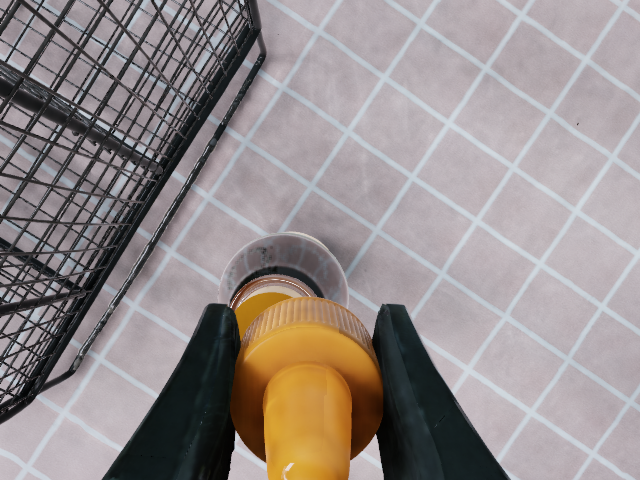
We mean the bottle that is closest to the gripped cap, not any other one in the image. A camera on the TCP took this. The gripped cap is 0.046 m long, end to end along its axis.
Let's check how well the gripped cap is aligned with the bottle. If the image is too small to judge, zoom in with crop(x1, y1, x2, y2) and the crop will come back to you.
crop(160, 170, 470, 480)
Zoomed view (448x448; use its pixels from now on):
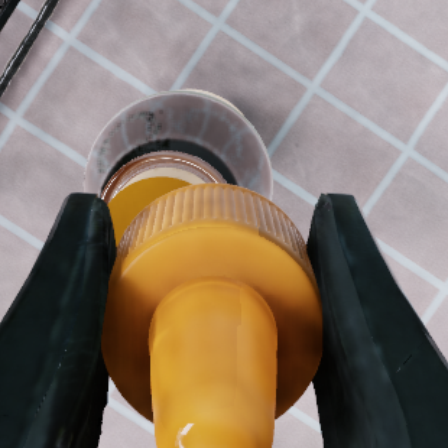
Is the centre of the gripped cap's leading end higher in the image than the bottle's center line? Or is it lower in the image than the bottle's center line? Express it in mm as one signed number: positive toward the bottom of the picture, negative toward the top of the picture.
0.1
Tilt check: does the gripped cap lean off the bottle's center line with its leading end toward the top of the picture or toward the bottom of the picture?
Up
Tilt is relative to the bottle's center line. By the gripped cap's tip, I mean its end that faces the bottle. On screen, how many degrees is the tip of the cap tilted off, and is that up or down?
4°, up
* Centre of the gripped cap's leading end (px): [212, 280]
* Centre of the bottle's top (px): [160, 241]
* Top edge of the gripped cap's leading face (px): [212, 181]
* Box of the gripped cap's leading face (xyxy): [112, 182, 311, 374]
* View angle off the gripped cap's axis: 21°
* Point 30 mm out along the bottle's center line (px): [145, 287]
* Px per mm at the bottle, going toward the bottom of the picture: 5.1
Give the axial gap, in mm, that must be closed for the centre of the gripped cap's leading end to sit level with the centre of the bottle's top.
Unclear from nearly end-on: about 24 to 38 mm. A side view would settle it.
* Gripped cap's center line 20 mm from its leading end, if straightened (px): [211, 324]
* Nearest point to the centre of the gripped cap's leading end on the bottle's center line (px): [147, 279]
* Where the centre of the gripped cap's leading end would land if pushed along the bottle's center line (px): [212, 241]
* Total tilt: 4°
